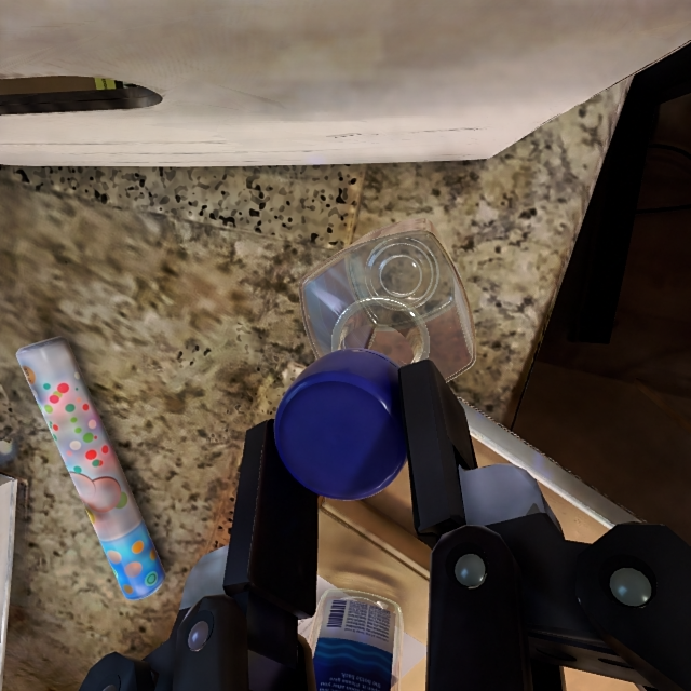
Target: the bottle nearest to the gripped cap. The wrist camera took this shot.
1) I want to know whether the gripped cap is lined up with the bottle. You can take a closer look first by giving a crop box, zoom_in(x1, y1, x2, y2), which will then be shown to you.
zoom_in(260, 280, 480, 500)
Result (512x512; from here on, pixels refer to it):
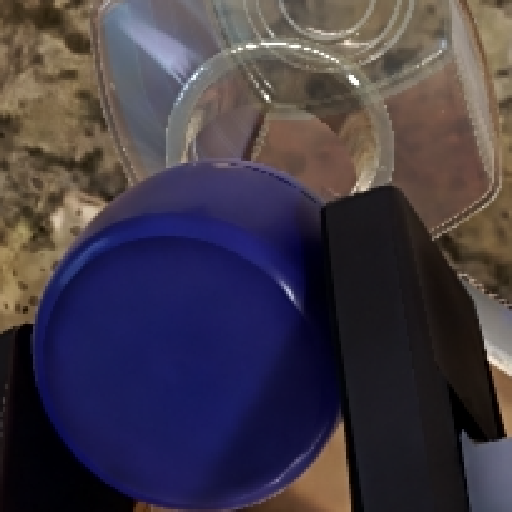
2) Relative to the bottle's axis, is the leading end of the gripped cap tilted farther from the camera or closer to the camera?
farther
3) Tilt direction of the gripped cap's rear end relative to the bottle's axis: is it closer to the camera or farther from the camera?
closer
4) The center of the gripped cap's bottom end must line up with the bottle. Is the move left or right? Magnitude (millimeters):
0.6 mm right
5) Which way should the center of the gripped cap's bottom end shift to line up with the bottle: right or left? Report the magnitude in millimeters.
0.6 mm right
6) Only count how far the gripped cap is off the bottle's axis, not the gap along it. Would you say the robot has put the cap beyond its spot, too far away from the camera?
Yes
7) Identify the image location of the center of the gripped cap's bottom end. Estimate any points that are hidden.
(229, 291)
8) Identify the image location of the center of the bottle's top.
(265, 192)
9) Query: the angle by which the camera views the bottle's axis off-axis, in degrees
19
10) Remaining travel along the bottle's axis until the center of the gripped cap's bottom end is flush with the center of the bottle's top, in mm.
23.2 mm
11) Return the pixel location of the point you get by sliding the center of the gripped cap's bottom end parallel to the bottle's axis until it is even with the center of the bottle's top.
(252, 218)
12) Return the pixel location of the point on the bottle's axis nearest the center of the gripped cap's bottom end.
(244, 261)
